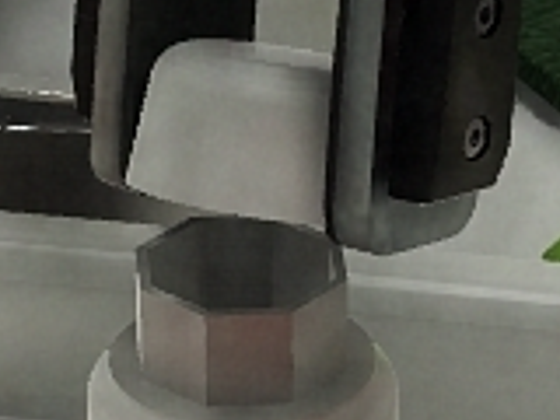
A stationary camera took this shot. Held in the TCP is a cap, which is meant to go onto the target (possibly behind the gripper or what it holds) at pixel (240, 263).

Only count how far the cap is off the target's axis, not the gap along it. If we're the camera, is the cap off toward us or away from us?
toward us
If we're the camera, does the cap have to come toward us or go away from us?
away from us
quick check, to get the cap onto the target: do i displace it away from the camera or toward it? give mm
away from the camera, 2 mm
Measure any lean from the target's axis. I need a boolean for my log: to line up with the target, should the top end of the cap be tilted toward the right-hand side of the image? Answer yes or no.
no
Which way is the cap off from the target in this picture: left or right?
right
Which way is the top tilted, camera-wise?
Away from the camera.
